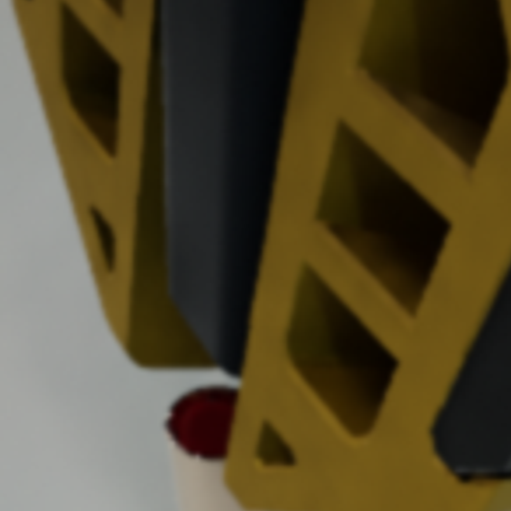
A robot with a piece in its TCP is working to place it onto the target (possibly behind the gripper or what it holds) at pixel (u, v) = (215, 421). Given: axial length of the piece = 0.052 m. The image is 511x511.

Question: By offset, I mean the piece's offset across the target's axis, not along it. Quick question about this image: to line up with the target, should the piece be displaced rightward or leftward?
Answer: It should be displaced leftward.
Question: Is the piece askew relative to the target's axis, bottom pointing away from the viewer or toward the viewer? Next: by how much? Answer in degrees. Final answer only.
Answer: Toward, 1°
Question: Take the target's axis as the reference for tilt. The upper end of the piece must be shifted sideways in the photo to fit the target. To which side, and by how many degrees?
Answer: Left, 4°
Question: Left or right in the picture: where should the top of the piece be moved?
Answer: Left
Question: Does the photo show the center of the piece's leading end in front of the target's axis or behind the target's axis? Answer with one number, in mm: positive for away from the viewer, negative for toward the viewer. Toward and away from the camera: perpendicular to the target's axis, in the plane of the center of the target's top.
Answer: 6.4
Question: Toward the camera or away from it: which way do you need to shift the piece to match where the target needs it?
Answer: Toward
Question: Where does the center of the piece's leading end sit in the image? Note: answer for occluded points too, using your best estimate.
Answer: (268, 309)
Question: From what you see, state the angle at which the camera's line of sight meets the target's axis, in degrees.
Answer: 38°
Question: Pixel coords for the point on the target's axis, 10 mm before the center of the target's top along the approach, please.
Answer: (209, 350)
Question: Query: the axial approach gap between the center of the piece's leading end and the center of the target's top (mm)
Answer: 8.6 mm
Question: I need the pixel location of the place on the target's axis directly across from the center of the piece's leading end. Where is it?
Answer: (210, 361)
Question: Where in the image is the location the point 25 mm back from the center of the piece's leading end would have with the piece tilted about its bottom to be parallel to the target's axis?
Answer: (267, 59)
